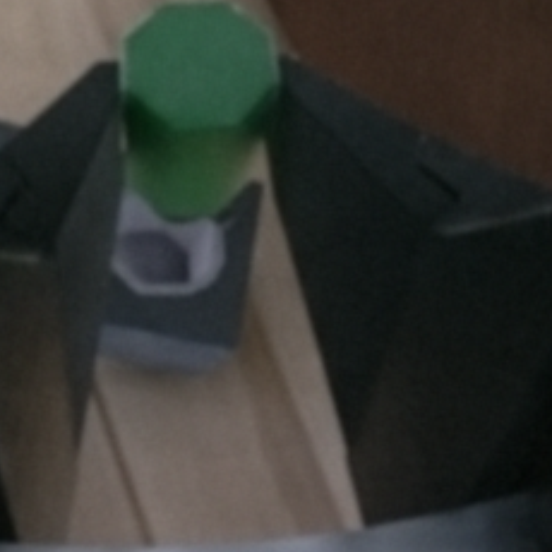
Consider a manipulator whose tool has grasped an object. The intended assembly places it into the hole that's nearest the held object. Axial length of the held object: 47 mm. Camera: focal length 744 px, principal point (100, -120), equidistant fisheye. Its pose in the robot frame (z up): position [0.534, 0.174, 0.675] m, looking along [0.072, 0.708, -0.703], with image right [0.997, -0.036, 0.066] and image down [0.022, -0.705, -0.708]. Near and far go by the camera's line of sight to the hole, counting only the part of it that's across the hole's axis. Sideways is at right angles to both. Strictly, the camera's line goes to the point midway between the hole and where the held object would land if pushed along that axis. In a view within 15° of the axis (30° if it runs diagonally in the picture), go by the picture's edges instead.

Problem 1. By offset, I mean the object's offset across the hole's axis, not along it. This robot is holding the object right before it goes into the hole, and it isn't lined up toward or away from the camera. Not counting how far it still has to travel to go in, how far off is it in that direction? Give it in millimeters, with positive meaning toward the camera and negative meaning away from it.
-2 mm

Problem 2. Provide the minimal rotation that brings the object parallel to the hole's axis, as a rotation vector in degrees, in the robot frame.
[1, 6, 0]

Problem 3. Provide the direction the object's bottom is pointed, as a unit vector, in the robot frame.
[0.11, -0.01, -0.99]

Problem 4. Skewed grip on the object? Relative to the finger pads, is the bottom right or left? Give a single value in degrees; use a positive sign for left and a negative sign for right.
0

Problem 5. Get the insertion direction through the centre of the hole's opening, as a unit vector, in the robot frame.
[0.00, 0.00, -1.00]

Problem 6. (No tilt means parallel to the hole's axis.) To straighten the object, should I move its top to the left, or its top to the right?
Top to the right

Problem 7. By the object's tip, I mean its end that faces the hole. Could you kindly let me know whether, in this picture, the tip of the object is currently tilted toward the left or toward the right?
The tip is tilted toward the right.

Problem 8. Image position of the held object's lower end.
(182, 192)

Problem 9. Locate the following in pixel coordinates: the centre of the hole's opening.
(163, 237)

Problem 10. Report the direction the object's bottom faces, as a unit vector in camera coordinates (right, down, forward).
[0.04, 0.71, 0.70]

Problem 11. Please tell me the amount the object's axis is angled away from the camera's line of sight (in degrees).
22

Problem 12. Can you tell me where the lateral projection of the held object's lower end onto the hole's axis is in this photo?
(180, 199)

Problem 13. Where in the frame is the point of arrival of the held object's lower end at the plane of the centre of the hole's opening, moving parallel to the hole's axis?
(164, 230)
